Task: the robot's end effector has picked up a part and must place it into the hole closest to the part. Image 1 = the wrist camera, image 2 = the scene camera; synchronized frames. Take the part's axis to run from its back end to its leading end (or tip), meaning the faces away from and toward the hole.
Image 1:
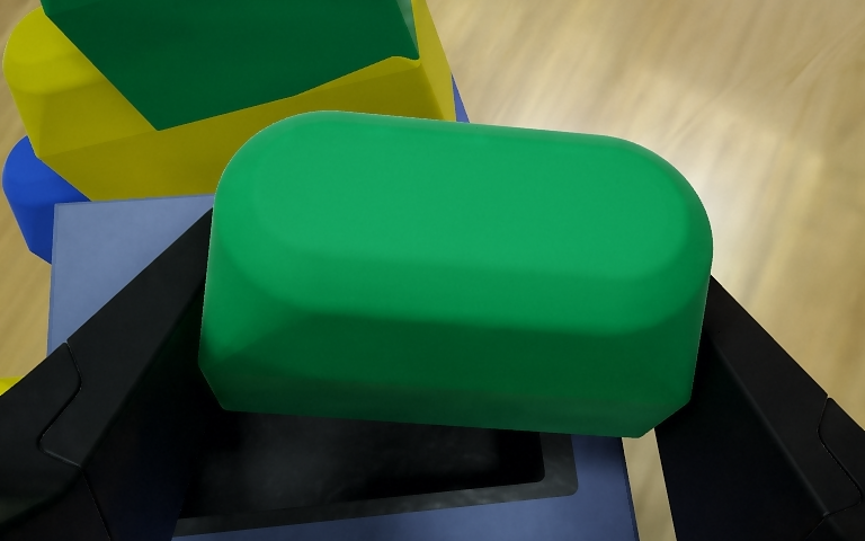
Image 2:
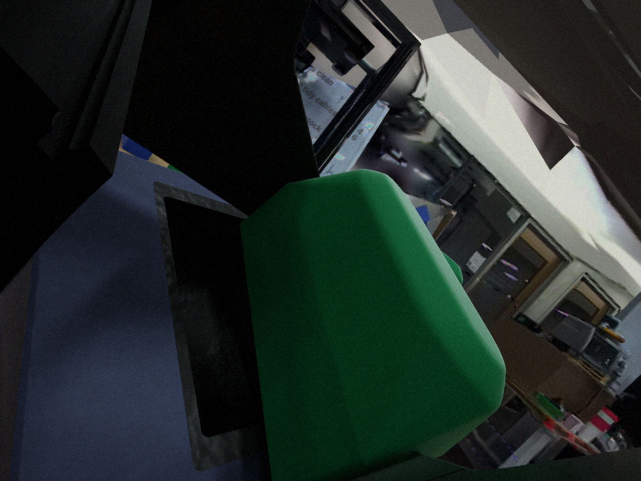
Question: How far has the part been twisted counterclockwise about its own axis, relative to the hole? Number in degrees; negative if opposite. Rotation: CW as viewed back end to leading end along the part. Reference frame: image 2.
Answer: -9
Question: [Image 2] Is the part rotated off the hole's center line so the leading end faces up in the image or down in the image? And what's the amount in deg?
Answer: 5° up
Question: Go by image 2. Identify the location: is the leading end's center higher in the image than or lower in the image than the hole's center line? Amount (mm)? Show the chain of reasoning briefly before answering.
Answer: Leading end at [298, 337], hole at [235, 296]
Gap along the axis ≈ 9.1 mm
Pushed straight in, it lands at [276, 354]
Its miss has a component of 70.4 px down in the image
Scale that way ≈ 3.71 px/mm
Offset = 70.4 / 3.71 = 19.0 mm
Final answer: 19.0 mm lower
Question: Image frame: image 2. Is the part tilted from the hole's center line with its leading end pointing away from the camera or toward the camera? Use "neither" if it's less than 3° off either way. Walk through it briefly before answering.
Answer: Leading end at [298, 337]
30 mm back along its center line: [397, 278]
If it were straight, that would be at [388, 272]
The difference has a component of 4.1 px away from the camera
At about 1.71 px/mm, that's 4.1 / 1.71 = 2.4 mm
Its back end leans asin(2.4 / 30) = 5° that way, so its leading end points toward the camera
Final answer: Toward
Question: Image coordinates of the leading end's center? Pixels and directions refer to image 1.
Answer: [439, 326]
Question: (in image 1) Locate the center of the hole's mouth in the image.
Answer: [337, 399]
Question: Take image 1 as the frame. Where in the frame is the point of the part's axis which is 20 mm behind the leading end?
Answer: [454, 272]
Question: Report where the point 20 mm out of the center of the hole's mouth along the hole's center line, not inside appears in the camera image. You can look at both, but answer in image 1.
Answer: [331, 374]
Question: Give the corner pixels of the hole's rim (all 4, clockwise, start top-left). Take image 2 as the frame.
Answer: [163, 195], [253, 221], [316, 409], [202, 438]
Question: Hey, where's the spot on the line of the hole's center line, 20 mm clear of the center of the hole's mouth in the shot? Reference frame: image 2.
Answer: [281, 254]
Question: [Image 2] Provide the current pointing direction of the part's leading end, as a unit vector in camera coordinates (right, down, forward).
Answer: [-0.75, 0.55, 0.37]
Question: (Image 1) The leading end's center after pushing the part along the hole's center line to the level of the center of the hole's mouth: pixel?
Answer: [435, 340]
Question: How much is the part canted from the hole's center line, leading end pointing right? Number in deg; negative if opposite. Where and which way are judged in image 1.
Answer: -1
